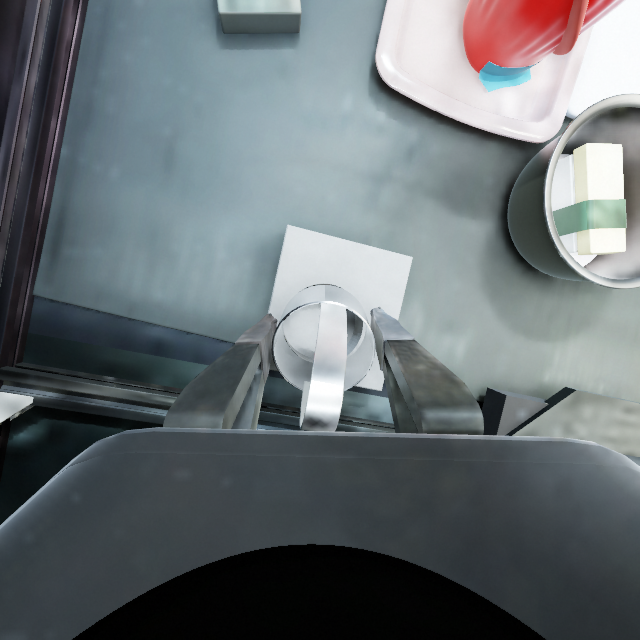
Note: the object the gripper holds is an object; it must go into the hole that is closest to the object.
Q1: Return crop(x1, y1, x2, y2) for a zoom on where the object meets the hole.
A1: crop(190, 260, 400, 470)
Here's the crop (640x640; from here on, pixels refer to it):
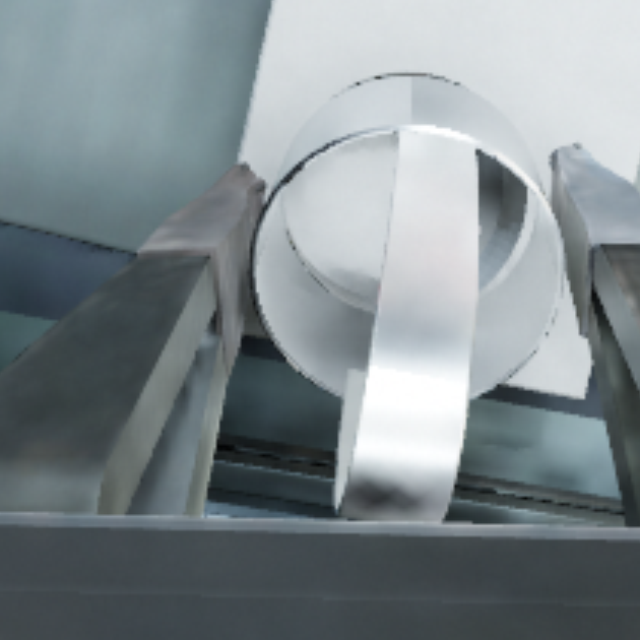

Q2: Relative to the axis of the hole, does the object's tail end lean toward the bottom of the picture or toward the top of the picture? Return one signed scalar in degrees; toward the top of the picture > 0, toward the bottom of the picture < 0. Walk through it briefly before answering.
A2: Leading end at [408, 204]
50 mm back along its center line: [404, 335]
If it were straight, that would be at [460, 235]
The difference has a component of 101.7 px toward the bottom of the picture
At about 7.08 px/mm, that's 101.7 / 7.08 = 14.4 mm
Its tail end leans asin(14.4 / 50) = 17° that way, so its leading end points toward the top of the picture
Answer: -17

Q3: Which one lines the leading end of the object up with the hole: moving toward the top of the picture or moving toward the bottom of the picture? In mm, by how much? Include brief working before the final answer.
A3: Leading end at [408, 204], hole at [407, 195]
Gap along the axis ≈ 27.2 mm
Pushed straight in, it lands at [390, 193]
Its miss has a component of 2.2 px toward the top of the picture
Scale that way ≈ 4.6 px/mm
Offset = 2.2 / 4.6 = 0.5 mm
Answer: down, 0.5 mm

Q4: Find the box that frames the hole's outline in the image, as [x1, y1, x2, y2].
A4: [284, 72, 527, 316]

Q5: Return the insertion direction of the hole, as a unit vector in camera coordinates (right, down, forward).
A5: [-0.13, -0.06, 0.99]

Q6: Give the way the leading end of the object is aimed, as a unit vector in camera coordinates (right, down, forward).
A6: [0.02, -0.35, 0.94]

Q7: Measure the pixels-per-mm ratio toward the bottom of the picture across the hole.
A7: 4.6

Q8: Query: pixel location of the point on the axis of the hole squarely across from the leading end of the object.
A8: [428, 206]
